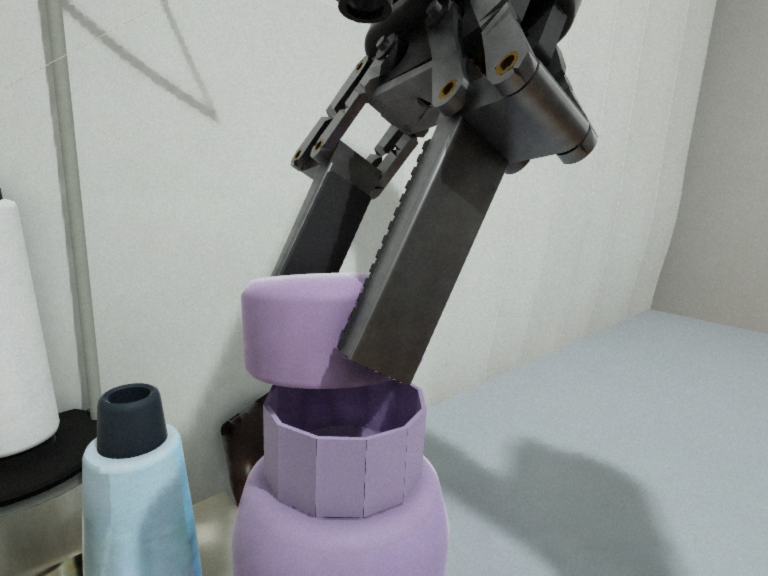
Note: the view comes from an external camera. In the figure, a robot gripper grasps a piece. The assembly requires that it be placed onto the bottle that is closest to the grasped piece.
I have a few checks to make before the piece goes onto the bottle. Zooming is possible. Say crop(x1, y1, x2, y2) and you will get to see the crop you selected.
crop(140, 210, 480, 550)
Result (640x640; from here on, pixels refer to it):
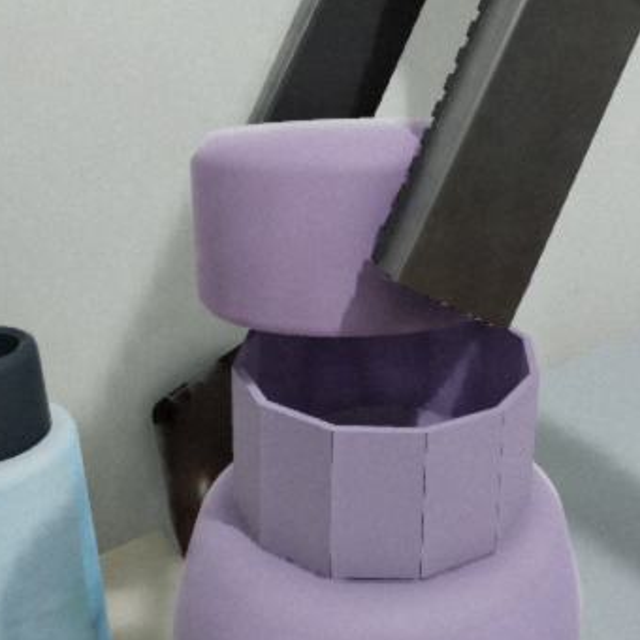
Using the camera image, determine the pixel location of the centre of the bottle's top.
[388, 351]
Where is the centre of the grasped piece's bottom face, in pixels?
[368, 285]
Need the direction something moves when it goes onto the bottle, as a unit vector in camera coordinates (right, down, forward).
[-0.05, 0.97, 0.23]
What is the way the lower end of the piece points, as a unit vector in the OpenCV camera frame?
[0.02, 0.99, 0.10]
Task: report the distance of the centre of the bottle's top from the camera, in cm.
14.6 cm
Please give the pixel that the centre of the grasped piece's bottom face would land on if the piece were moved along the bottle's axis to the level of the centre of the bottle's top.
[367, 332]
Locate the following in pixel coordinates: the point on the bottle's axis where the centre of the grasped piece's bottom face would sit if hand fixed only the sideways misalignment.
[390, 302]
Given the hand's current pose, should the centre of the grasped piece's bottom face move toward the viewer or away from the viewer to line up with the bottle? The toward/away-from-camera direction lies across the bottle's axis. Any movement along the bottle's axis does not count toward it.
Toward
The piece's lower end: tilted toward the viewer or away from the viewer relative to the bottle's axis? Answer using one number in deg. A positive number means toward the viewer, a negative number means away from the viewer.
+7
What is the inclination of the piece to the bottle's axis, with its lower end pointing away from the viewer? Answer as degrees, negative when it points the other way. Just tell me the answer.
-7
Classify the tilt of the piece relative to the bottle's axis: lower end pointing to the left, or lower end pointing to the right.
Right
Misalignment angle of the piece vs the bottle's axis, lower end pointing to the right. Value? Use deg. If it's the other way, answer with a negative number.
+3
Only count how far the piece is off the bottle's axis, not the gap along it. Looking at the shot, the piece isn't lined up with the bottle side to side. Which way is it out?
Left
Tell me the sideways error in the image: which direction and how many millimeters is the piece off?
Left, 3.6 mm
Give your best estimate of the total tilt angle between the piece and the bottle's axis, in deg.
8°
